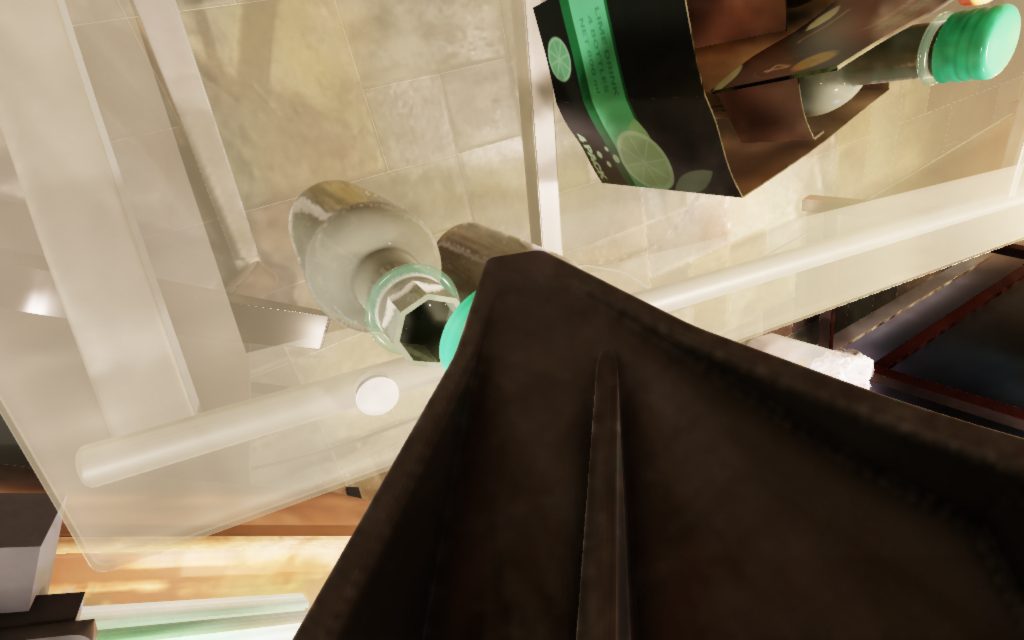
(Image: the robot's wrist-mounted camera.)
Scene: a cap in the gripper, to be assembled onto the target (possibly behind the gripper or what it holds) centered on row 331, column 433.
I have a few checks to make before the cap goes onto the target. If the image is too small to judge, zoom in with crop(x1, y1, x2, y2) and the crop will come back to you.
crop(370, 140, 630, 400)
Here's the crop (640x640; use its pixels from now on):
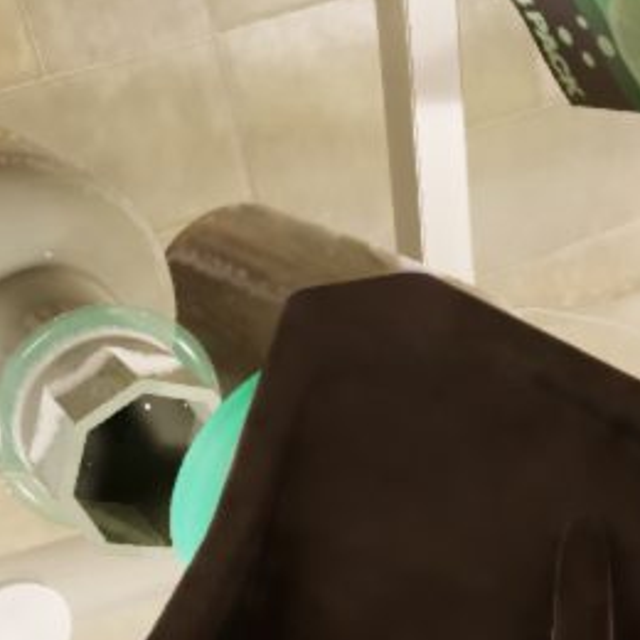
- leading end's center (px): (298, 475)
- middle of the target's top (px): (157, 471)
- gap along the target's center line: 20.7 mm
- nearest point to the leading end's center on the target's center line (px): (231, 553)
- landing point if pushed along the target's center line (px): (215, 405)

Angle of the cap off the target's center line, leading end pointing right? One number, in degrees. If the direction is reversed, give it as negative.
-9.9

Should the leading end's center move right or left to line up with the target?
left

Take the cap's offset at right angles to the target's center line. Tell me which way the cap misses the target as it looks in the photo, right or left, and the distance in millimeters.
Right, 6.5 millimeters

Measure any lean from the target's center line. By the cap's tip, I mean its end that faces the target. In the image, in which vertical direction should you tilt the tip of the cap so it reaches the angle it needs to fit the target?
Down

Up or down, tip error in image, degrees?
Up 12.3°

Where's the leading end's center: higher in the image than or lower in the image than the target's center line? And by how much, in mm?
higher, 6.2 mm

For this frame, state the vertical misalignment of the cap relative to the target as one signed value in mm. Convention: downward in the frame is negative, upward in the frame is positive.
+6.2 mm
